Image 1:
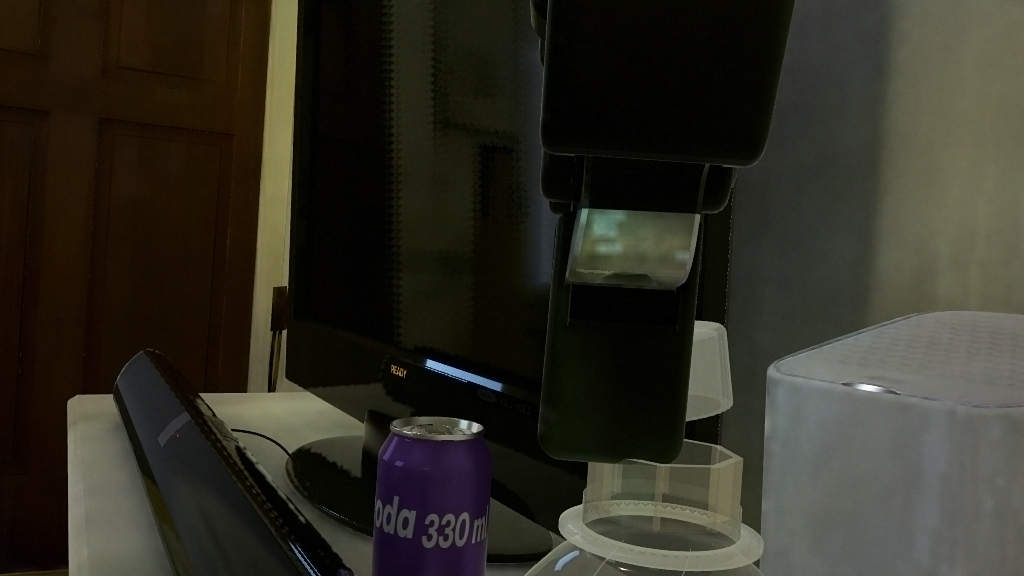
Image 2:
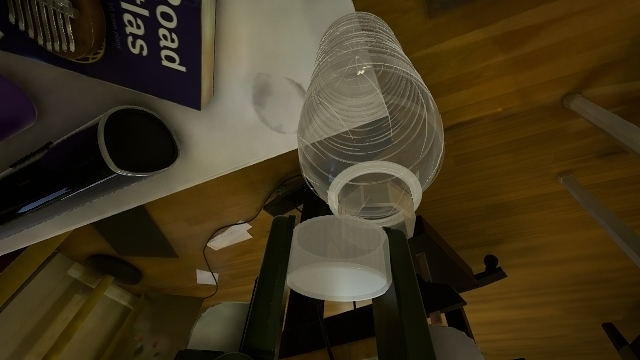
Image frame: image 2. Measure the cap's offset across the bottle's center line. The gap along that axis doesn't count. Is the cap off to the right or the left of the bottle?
It's off to the left.
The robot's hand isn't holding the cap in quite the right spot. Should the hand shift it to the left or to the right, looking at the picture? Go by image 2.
It should shift it to the right.
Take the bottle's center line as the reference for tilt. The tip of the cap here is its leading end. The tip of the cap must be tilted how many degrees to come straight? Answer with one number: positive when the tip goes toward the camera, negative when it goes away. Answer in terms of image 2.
-8.6°
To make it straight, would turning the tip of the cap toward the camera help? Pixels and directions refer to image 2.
No
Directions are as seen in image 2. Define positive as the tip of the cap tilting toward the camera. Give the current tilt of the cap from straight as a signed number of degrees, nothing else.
8.6
